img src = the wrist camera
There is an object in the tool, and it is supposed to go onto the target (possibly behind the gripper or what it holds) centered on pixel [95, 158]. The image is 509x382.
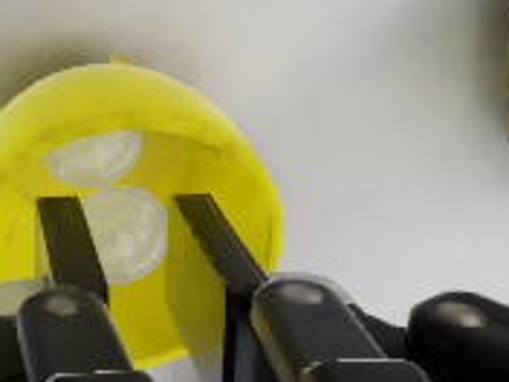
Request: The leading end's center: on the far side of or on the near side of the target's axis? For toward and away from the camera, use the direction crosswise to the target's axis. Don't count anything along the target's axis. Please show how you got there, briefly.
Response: Leading end at x=114, y=226, target at x=95, y=158
Gap along the axis ≈ 19.5 mm
Pushed straight on, it lands at x=97, y=164
Its miss has a component of 6.8 px to the far side
Scale that way ≈ 4.14 px/mm
Offset = 6.8 / 4.14 = 1.6 mm
=> far side
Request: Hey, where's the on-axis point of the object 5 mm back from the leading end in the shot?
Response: x=119, y=244
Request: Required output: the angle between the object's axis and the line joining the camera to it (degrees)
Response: 39°
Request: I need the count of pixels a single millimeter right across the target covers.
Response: 5.1
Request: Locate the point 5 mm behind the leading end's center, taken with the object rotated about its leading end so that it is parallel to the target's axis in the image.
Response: x=119, y=244
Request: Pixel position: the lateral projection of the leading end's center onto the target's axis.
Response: x=111, y=220
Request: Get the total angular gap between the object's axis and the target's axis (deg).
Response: 1°
